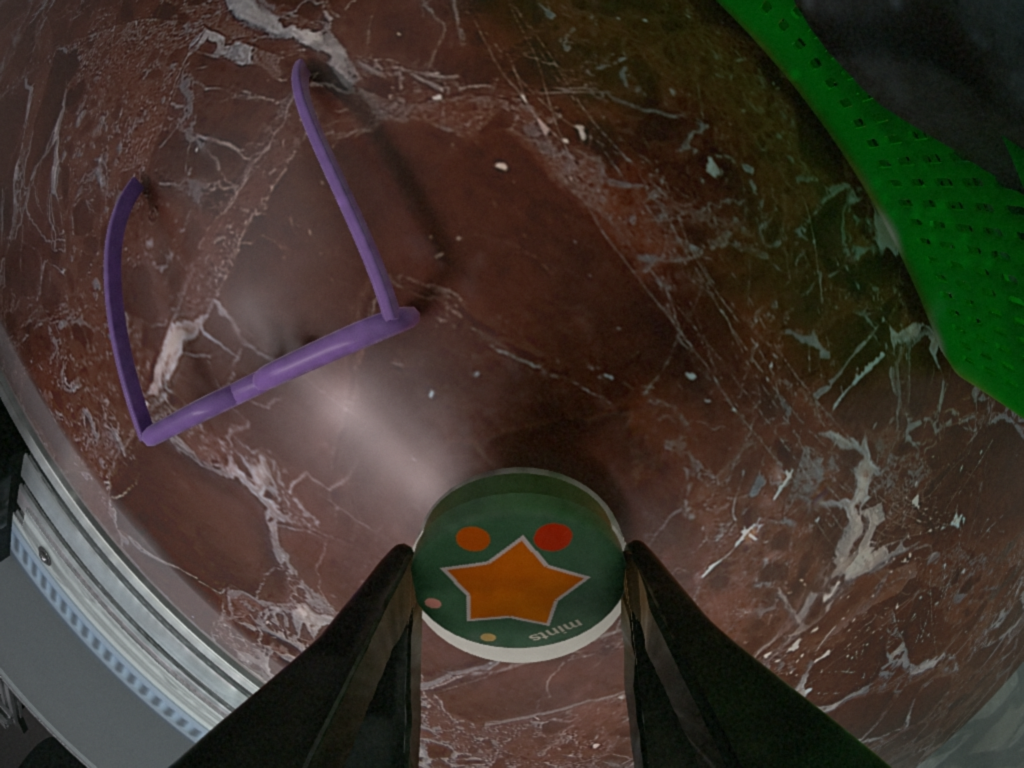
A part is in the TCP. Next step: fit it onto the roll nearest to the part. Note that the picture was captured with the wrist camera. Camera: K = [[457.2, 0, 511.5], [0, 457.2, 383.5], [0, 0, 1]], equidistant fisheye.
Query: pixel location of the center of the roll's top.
[519, 588]

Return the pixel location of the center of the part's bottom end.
[518, 546]

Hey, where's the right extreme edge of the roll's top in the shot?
[632, 584]

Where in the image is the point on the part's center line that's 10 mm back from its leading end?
[518, 577]

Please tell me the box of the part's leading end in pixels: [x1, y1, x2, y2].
[423, 470, 612, 603]

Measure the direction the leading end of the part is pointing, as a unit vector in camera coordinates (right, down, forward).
[0.00, -0.42, 0.91]

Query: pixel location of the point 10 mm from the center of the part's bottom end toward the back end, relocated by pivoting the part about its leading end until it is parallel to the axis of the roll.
[517, 570]

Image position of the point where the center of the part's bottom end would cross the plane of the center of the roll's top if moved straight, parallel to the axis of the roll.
[518, 503]

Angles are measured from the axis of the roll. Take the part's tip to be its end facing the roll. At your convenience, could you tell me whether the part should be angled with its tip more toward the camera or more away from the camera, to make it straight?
Away

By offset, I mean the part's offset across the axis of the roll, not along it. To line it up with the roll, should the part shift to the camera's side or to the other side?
the other side

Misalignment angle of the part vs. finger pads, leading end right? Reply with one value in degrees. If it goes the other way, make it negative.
0.1

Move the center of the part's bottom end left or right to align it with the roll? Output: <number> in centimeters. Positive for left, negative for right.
-0.05

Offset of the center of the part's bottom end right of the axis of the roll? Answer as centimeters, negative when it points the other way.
-0.05

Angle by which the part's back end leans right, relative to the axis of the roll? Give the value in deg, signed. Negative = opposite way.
0.9

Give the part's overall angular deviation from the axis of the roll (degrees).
12.3°
